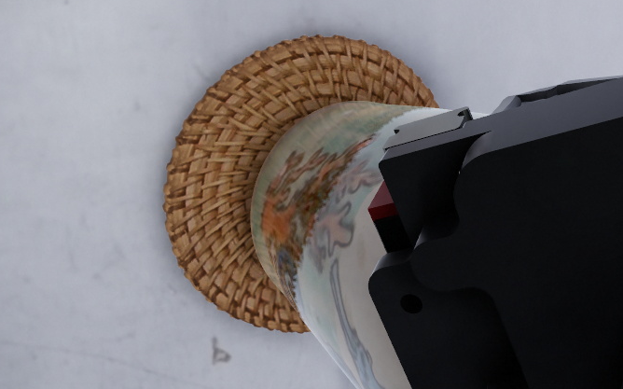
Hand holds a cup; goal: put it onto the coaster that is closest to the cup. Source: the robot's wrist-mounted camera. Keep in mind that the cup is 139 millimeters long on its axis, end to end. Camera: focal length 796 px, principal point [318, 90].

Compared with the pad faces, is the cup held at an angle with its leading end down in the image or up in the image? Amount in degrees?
3.6° up
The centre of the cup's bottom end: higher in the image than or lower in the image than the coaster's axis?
Lower
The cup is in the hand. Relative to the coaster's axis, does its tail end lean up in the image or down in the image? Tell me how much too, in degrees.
3.8° up
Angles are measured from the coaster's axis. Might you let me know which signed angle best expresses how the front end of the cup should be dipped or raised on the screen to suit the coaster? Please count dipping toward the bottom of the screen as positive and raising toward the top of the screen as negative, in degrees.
-3.8°
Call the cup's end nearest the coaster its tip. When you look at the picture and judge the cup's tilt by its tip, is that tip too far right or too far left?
The tip is too far left.
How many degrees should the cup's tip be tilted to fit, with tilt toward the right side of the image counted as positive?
2.2°
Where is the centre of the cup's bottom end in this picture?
[351, 206]
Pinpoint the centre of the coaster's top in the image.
[320, 194]
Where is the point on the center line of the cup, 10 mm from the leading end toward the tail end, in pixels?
[363, 213]
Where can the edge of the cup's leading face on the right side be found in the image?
[442, 193]
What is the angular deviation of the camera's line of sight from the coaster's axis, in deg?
27.4
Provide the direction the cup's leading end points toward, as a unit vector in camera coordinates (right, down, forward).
[-0.39, -0.10, 0.91]
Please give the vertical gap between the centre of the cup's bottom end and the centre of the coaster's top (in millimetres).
3.0
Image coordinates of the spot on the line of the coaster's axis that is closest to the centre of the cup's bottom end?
[323, 196]
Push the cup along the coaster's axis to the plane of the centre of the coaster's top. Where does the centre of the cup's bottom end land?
[347, 203]
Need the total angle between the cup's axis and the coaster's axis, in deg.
4.4
